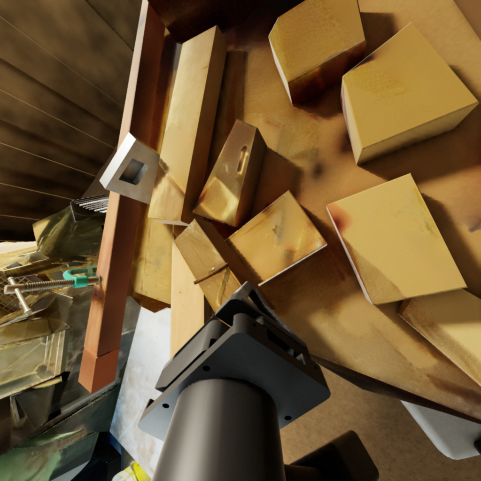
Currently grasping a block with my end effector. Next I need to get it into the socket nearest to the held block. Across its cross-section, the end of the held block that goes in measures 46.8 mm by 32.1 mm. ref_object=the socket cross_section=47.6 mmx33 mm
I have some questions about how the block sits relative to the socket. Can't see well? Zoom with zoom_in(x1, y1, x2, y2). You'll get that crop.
zoom_in(60, 130, 270, 340)
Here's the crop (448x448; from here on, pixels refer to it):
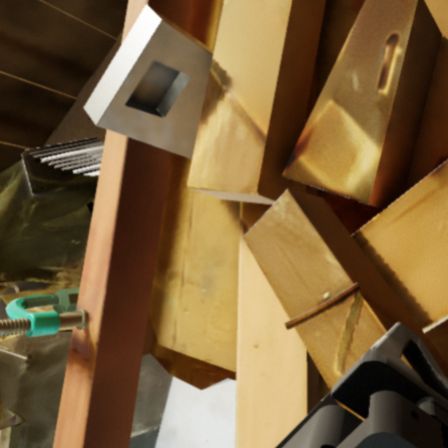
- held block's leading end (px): (283, 216)
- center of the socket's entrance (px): (159, 90)
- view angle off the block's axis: 54 degrees
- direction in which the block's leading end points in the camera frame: [-0.55, -0.72, 0.42]
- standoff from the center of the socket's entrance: 182.1 mm
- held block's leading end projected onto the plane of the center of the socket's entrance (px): (157, 75)
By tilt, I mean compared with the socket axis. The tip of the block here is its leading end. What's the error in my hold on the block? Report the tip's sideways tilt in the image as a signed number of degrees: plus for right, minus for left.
8°
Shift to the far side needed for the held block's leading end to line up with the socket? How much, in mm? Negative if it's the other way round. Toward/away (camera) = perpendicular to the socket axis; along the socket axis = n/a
+10.9
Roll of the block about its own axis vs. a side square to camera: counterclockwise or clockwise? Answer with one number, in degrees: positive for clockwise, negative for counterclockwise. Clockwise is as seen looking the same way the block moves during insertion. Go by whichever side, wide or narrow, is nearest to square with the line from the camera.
-27
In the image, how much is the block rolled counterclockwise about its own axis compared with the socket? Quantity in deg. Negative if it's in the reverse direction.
0
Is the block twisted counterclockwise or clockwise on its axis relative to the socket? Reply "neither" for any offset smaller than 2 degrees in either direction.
neither
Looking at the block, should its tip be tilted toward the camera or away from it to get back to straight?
toward
